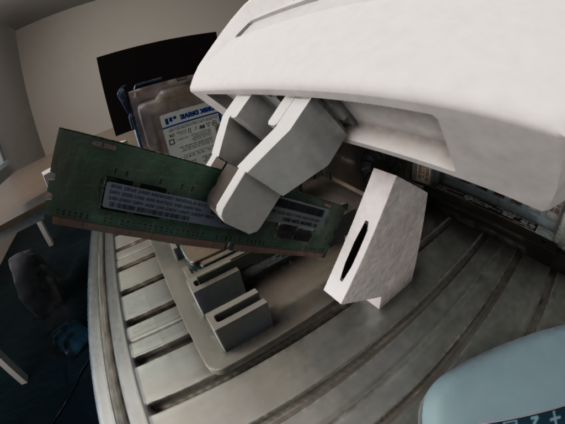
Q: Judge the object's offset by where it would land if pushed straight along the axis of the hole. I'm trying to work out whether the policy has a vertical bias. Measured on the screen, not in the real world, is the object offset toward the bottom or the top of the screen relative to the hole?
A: Top
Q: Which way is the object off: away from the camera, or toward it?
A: away
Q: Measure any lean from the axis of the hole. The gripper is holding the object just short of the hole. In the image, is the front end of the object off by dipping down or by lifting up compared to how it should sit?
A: down
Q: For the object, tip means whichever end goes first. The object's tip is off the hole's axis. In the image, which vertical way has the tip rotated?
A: Down
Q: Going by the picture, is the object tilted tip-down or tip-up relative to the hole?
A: tip-down
